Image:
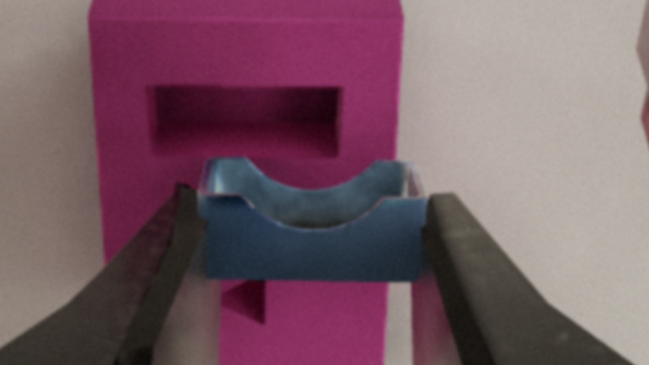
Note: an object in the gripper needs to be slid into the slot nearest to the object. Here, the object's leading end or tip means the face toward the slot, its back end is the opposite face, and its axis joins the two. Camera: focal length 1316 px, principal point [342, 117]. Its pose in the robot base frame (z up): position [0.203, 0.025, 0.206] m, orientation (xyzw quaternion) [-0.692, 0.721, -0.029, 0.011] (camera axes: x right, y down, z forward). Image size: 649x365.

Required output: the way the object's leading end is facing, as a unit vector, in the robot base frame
[0.28, 0.00, -0.96]
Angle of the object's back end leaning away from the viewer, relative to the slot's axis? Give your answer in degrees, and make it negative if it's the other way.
-16
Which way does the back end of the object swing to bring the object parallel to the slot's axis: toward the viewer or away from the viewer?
Away
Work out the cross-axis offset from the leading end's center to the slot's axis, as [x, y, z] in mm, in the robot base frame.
[0.1, 7.8, 0.1]
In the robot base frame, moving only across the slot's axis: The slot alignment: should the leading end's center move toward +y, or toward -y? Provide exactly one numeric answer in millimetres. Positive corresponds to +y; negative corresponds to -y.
7.8
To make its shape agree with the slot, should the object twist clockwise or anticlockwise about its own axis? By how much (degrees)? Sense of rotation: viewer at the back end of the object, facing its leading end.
1° anticlockwise
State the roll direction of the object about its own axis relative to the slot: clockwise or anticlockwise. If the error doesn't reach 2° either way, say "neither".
neither
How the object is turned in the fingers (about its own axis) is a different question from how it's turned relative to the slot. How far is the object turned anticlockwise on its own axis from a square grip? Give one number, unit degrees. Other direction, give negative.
-1
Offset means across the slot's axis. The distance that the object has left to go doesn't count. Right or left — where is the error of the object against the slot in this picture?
Right
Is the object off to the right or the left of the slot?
It's off to the right.
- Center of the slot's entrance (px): [245, 122]
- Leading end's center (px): [310, 197]
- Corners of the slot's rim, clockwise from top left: [145, 85], [344, 86], [341, 158], [148, 157]
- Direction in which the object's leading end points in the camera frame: [-0.04, -0.22, 0.97]
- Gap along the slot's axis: 18.1 mm
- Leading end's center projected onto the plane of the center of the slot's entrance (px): [307, 120]
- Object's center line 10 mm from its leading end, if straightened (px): [311, 247]
